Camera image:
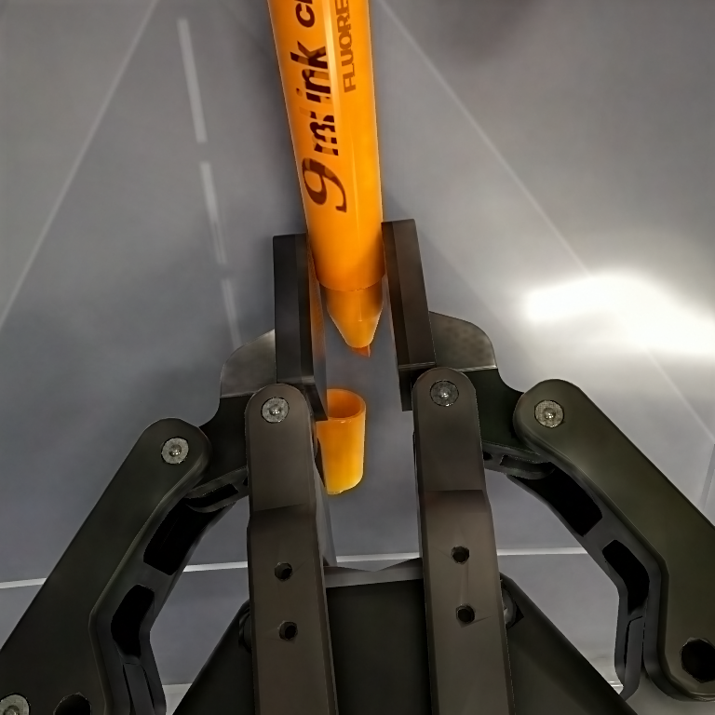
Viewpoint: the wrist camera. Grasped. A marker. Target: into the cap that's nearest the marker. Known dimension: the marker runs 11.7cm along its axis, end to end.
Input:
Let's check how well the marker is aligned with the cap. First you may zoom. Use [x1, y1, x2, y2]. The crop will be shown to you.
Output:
[250, 230, 550, 530]
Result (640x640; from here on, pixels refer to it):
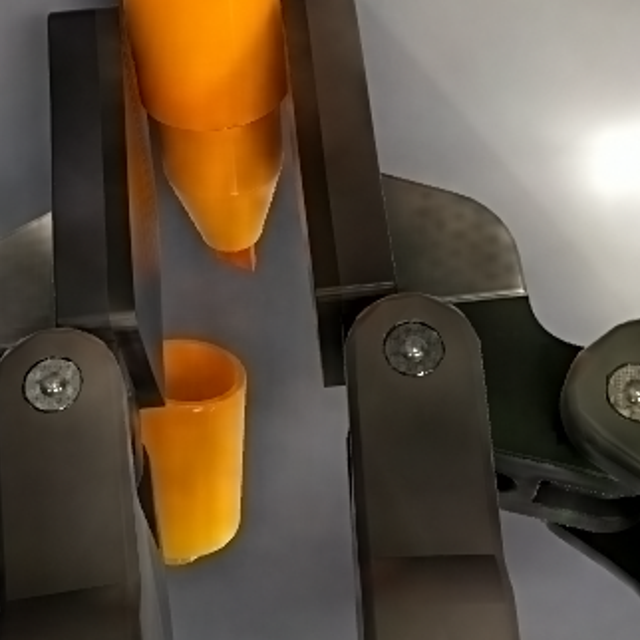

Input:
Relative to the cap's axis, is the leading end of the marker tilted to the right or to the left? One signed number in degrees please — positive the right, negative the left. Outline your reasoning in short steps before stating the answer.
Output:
Leading end at [240, 265]
30 mm back along its center line: [216, 58]
If it were straight, that would be at [262, 35]
The difference has a component of 44.8 px to the left
At about 9.03 px/mm, that's 44.8 / 9.03 = 5.0 mm
Its back end leans asin(5.0 / 30) = 10° that way, so its leading end points to the right
Answer: 10

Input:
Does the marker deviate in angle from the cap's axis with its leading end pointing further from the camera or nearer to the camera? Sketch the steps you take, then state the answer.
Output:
If it were straight, the marker would be seen about 60° from end-on
It's seen about 50° from end-on
Its back end leans 60 - 50 = 10° nearer to the camera, so its leading end points further from the camera
Answer: further

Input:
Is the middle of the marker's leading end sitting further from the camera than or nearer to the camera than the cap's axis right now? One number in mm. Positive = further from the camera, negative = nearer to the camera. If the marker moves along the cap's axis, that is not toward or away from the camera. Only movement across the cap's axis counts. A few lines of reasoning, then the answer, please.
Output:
Leading end at [240, 265], cap at [186, 371]
Gap along the axis ≈ 19.5 mm
Pushed straight in, it lands at [228, 395]
Its miss has a component of 20.2 px nearer to the camera
Scale that way ≈ 4.37 px/mm
Offset = 20.2 / 4.37 = 4.6 mm
Answer: -4.6

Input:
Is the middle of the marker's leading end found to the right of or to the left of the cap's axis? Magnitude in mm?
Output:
right, 5.8 mm
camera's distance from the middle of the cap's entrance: 18.9 cm
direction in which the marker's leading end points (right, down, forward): [0.10, 0.75, 0.65]
